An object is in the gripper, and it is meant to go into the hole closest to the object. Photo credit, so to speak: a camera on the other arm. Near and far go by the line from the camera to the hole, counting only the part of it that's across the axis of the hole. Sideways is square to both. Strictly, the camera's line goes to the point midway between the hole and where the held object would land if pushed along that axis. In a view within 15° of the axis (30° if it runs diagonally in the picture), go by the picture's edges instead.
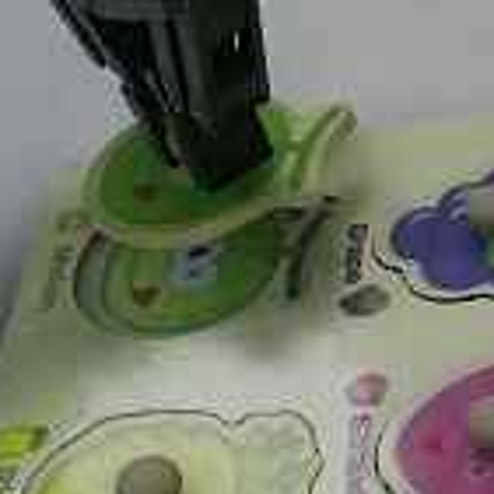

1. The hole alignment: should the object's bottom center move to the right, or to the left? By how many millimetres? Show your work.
Bottom at (228, 167), hole at (210, 250)
Gap along the axis ≈ 19.9 mm
Pushed straight in, it lands at (255, 227)
Its miss has a component of 50.0 px to the right
Scale that way ≈ 4.28 px/mm
Offset = 50.0 / 4.28 = 11.7 mm
Final answer: 11.7 mm left
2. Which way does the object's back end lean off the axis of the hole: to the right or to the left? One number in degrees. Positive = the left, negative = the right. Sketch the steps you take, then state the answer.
Bottom at (228, 167)
10 mm back along its center line: (212, 132)
If it were straight, that would be at (213, 134)
The difference has a component of 0.6 px to the left
At about 4.53 px/mm, that's 0.6 / 4.53 = 0.1 mm
Its back end leans asin(0.1 / 10) = 1° that way, so its bottom points to the right
Final answer: 1
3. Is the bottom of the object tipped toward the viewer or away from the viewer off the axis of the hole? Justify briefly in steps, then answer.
If it were straight, the object would be seen about 53° from end-on
It's seen about 58° from end-on
Its back end leans 58 - 53 = 5° away from the viewer, so its bottom points toward the viewer
Final answer: toward
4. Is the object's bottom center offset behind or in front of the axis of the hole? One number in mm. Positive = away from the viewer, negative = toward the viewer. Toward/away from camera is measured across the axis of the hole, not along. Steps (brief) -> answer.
Bottom at (228, 167), hole at (210, 250)
Gap along the axis ≈ 19.9 mm
Pushed straight in, it lands at (255, 227)
Its miss has a component of 5.7 px away from the viewer
Scale that way ≈ 2.67 px/mm
Offset = 5.7 / 2.67 = 2.1 mm
Final answer: 2.1
